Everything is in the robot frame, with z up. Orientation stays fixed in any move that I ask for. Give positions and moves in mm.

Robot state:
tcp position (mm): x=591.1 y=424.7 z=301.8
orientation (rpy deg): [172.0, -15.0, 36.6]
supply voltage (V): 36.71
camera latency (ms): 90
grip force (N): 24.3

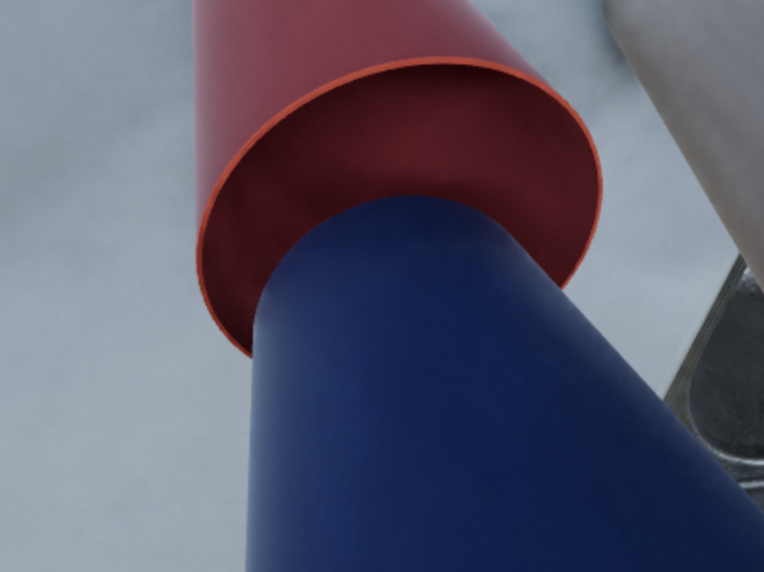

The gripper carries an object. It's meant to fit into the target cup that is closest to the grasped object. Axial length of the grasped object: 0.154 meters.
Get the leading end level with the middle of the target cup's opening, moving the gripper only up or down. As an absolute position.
x=591.1 y=424.7 z=288.0
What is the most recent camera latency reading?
90 ms
